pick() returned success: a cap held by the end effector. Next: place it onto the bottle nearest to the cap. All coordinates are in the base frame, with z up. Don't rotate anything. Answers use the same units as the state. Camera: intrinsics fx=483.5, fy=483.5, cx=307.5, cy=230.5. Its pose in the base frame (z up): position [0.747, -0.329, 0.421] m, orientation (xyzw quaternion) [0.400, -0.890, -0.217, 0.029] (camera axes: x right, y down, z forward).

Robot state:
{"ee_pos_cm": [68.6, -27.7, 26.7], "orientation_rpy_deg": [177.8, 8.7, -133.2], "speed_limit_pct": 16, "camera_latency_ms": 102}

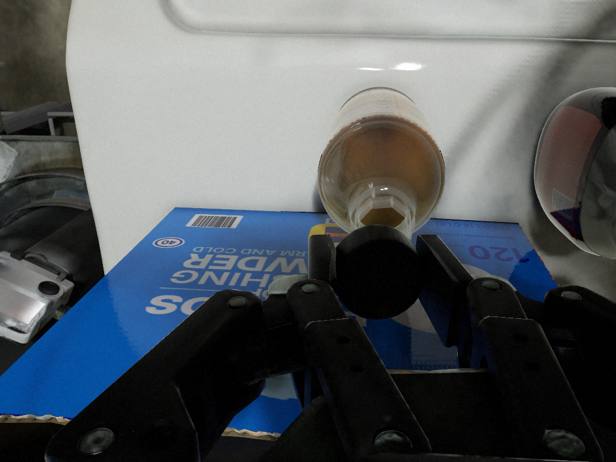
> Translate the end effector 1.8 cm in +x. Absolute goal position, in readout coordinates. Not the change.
[70.4, -27.7, 26.7]
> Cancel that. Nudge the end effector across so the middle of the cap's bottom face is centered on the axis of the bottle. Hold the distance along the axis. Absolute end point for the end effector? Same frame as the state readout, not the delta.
[68.1, -27.8, 26.7]
